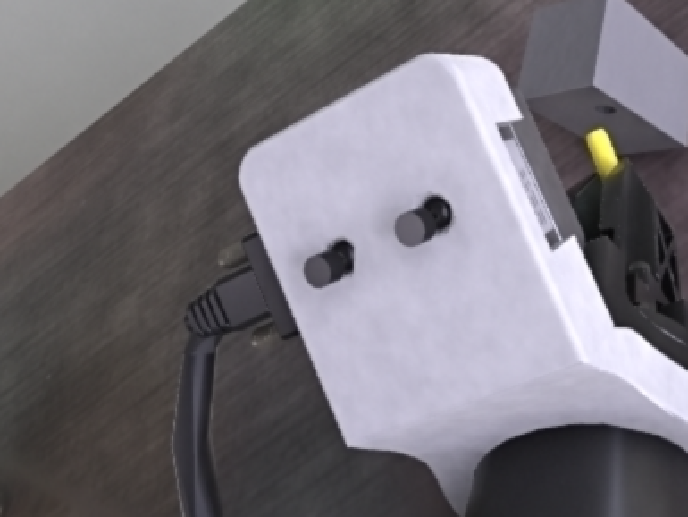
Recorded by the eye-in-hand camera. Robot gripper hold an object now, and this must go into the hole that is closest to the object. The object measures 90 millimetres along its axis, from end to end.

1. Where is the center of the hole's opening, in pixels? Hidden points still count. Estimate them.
(605, 109)
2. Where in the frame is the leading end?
(594, 132)
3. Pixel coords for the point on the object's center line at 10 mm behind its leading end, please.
(604, 156)
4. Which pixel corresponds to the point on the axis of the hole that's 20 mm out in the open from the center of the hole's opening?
(598, 155)
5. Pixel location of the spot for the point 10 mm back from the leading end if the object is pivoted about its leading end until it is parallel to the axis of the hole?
(591, 157)
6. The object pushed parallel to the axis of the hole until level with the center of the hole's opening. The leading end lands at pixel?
(600, 97)
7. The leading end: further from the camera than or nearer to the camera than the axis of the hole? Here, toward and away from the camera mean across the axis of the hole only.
Nearer
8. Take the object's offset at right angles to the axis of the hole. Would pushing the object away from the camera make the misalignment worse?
No
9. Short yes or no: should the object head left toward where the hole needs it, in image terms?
No
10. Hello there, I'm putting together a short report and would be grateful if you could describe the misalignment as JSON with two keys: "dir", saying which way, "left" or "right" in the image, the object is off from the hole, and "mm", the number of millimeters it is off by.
{"dir": "left", "mm": 2.6}
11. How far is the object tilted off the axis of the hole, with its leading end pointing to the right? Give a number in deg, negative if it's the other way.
-30
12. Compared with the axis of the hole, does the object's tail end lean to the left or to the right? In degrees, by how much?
Right, 30 degrees
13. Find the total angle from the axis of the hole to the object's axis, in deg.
31 degrees
